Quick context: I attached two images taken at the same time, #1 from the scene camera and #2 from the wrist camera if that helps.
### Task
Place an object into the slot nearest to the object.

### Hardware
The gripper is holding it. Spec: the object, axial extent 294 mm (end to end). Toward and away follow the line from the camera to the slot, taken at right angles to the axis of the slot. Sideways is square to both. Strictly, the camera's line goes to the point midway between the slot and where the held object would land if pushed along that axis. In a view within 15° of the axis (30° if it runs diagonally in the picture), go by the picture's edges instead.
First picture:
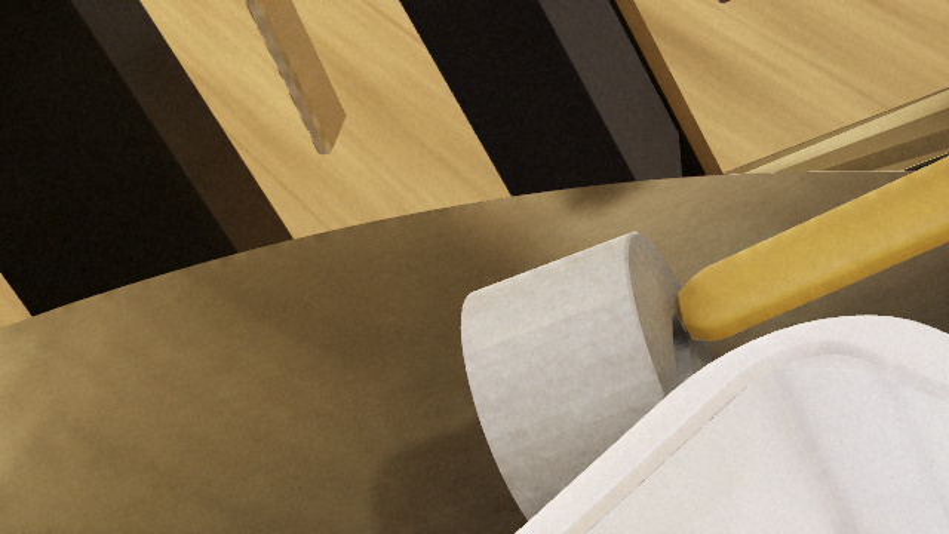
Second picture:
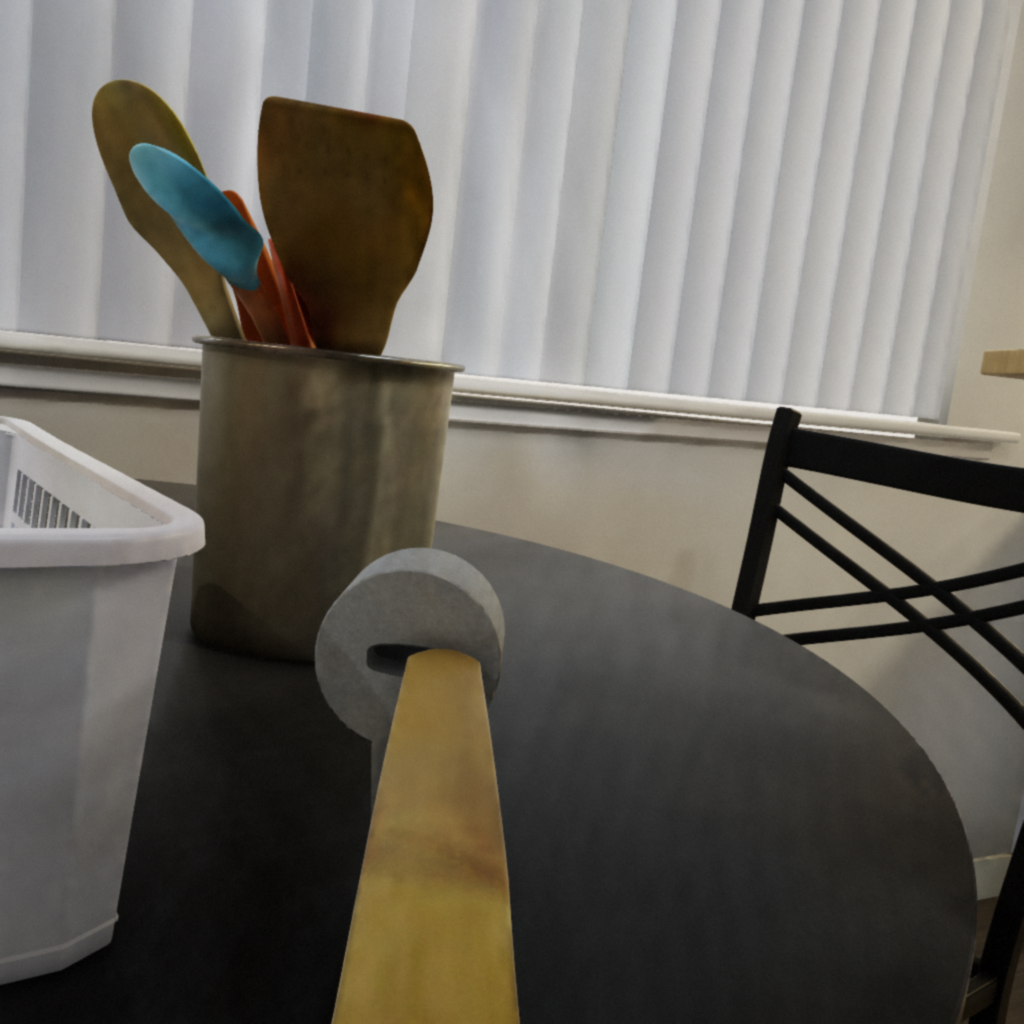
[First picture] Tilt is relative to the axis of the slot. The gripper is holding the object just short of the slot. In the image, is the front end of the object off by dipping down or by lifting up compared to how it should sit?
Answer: down
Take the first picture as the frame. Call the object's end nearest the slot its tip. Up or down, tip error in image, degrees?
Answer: Down 2.2°
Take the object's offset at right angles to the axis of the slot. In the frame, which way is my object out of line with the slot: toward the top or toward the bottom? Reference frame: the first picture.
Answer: top
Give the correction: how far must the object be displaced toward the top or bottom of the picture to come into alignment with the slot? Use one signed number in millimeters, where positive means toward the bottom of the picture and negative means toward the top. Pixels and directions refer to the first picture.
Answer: +7.7 mm
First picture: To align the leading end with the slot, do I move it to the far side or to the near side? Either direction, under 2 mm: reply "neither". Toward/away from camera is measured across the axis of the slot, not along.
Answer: Near side
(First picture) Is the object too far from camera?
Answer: Yes
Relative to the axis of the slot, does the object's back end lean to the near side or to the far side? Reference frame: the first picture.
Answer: Far side
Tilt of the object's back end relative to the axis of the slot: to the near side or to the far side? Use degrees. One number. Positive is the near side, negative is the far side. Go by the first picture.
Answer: -3.5
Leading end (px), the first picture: x=685, y=315
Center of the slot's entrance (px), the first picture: x=683, y=359
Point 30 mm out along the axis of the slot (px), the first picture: x=831, y=306
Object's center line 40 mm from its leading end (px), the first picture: x=879, y=236
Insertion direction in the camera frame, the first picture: [-0.90, 0.34, 0.27]
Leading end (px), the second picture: x=443, y=659
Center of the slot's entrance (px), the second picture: x=407, y=661
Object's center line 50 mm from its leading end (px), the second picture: x=439, y=724
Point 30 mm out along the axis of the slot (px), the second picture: x=392, y=695
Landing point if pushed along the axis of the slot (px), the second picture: x=444, y=657
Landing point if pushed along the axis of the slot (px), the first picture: x=676, y=319
